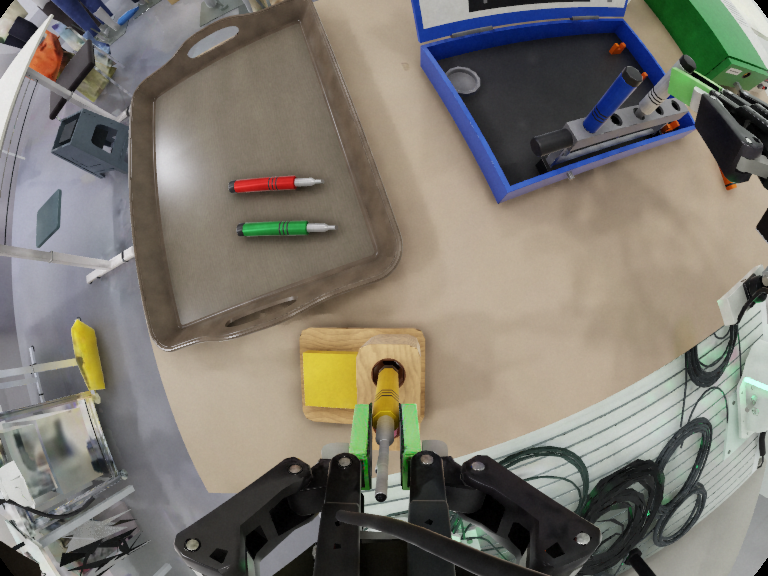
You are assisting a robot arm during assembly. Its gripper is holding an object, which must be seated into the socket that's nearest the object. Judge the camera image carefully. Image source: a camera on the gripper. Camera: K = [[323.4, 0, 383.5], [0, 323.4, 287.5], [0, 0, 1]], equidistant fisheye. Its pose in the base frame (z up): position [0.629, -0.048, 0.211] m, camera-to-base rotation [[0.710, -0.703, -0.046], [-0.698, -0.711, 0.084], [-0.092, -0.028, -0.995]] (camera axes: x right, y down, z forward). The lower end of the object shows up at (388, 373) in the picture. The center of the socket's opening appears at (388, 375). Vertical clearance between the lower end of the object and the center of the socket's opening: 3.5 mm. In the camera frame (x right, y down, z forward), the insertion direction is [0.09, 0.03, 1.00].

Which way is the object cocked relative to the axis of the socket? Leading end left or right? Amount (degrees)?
Left, 3°

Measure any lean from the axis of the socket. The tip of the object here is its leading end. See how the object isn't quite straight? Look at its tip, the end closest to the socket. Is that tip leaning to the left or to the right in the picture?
Left

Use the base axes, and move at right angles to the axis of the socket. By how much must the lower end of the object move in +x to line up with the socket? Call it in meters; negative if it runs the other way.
-0.0017

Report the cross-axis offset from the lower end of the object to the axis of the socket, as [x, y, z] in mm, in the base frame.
[-1.7, -1.0, 0.0]

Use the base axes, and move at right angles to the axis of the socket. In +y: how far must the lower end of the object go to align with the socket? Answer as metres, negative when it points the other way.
-0.0010

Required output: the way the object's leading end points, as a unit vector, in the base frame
[0.02, 0.10, -0.99]

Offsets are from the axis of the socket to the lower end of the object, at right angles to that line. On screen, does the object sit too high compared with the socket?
Yes

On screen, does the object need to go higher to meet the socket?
No

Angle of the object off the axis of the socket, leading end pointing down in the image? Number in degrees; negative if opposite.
-5

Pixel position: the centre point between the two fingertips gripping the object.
(386, 419)

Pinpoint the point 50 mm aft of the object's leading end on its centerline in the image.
(386, 402)

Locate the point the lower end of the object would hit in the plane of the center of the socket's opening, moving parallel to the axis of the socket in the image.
(389, 372)
